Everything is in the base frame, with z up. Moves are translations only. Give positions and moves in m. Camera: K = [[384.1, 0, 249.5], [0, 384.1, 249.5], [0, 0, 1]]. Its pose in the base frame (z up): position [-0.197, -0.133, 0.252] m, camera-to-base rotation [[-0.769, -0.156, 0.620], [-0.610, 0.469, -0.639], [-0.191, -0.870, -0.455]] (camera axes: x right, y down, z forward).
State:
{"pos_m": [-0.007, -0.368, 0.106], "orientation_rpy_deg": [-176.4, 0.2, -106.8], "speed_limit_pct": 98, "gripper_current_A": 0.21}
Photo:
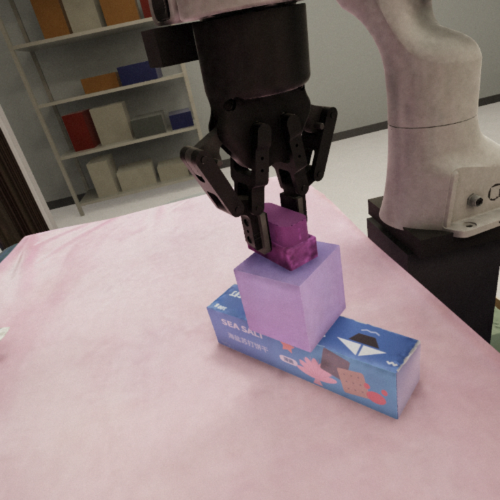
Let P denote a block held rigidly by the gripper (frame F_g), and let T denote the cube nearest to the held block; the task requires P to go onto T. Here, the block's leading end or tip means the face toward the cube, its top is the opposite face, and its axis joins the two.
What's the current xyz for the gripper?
[-0.007, -0.368, 0.106]
